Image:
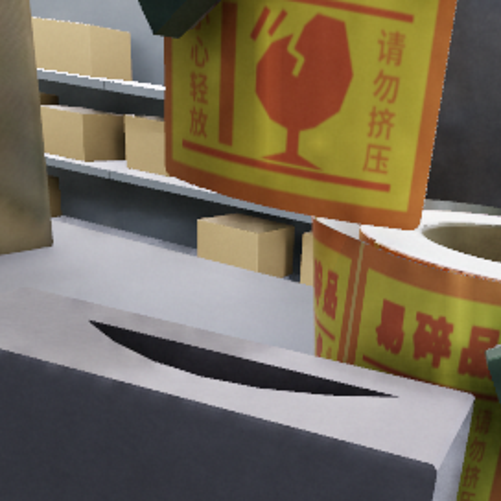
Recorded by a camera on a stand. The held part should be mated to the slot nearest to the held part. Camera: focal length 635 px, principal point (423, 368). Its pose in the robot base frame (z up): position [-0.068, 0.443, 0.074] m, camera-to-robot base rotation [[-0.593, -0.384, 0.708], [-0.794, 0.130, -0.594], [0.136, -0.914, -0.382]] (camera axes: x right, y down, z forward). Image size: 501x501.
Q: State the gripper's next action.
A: Swing the held part's tail end 3° further from the camera, pivoting on its bottom. Shift the held part 8.4 mm to the left and 29.4 mm nearer to the camera. Then slide it straight in.
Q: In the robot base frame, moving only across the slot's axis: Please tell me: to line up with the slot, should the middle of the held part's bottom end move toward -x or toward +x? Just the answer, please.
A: -x
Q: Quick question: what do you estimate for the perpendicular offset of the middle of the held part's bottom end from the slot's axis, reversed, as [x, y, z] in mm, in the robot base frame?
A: [-23.7, 19.3, 0.0]
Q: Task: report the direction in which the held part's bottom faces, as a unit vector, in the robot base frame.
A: [0.05, 0.00, -1.00]
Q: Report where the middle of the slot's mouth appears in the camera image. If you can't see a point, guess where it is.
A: (219, 365)
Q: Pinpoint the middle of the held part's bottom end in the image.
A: (277, 204)
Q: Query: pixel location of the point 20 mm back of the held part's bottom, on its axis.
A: (285, 84)
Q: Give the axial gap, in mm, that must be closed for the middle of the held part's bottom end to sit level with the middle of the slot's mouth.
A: 19.4 mm
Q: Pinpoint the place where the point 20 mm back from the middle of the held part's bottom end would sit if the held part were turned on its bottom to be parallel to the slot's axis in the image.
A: (283, 84)
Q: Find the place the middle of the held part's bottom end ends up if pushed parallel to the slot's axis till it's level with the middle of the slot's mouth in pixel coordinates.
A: (272, 306)
